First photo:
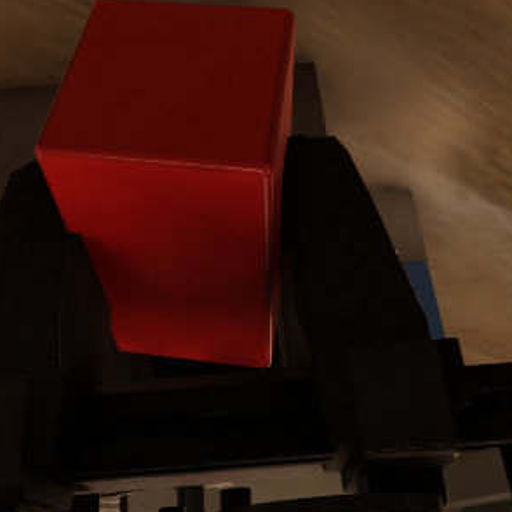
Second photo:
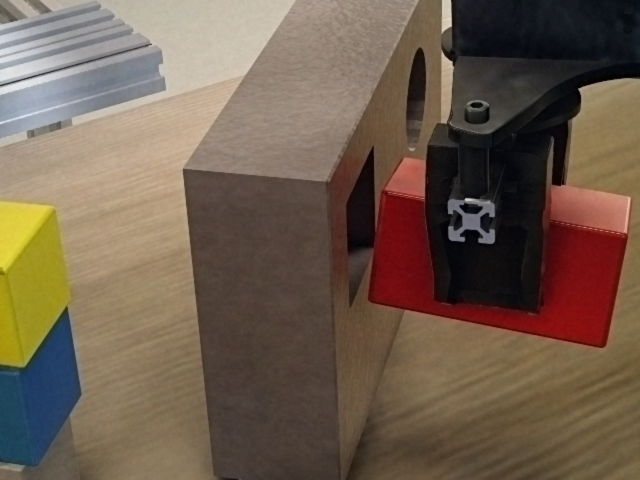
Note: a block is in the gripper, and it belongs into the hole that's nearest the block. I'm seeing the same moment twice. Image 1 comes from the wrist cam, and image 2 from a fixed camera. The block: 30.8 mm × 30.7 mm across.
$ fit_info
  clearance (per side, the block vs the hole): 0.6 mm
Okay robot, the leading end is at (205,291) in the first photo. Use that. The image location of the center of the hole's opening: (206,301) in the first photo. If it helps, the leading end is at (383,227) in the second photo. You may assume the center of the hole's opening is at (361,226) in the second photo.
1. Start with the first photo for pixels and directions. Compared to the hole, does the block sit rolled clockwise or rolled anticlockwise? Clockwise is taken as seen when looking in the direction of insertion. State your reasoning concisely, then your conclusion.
Across its leading end, its midline runs from (133,284) to (278,300)
Matched to the hole, that would run from (131,297) to (278,286)
So it's rolled about 12° clockwise
Answer: clockwise
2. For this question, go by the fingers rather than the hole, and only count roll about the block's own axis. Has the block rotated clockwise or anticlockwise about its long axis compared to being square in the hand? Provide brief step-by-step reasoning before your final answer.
Across its leading end, its midline runs from (133,284) to (278,300)
Square in the fingers, that would run from (131,297) to (278,286)
So it's rolled about 12° clockwise
Answer: clockwise
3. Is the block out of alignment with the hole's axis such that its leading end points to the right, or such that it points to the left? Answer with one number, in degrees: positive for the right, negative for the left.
-1
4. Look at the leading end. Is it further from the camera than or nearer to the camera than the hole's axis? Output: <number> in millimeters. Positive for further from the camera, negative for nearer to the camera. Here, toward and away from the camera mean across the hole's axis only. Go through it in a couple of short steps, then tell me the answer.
The first photo: leading end at (205,291), hole at (206,301)
The second photo: leading end at (383,227), hole at (361,226)
Let g be the gap along the axis, d the offset away from the first photo's camera, and s the offset to the right in the first photo
s ≈ 0.2 mm
In the first photo it looks 1.8 mm out along the axis: 0.39 g + 0.92 d = 1.8
In the second photo it looks 5.8 mm out along the axis: 0.98 g + 0.13 d - 0.15 s = 5.8
Solving: g = 6.0 mm, d = -0.6 mm
Answer: -0.6
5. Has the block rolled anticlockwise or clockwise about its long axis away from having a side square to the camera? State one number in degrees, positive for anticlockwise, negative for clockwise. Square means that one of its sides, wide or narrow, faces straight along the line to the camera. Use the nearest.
-17
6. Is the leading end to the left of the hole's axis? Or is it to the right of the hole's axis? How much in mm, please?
right, 0.2 mm
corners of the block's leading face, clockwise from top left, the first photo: (149,223), (286,237), (270,371), (115,352)
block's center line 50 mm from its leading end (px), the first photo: (180,128)
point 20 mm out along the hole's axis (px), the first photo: (197,260)
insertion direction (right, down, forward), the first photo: [0.05, 0.51, 0.86]
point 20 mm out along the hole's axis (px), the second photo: (437,233)
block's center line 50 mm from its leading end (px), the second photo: (575,263)
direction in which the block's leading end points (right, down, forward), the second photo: [-0.97, -0.18, 0.18]
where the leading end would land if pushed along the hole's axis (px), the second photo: (361,225)
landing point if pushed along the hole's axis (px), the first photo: (207,303)
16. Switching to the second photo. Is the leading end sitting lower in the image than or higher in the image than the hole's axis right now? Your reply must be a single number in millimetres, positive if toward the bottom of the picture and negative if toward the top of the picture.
-0.3
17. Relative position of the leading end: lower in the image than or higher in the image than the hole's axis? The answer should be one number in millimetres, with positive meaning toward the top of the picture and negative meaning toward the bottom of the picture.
0.3
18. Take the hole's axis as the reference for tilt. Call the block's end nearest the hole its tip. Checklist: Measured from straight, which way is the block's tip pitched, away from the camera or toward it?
The tip is pitched 2° toward the camera.
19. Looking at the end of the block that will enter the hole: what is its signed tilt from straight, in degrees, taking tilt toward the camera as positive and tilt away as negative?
2°
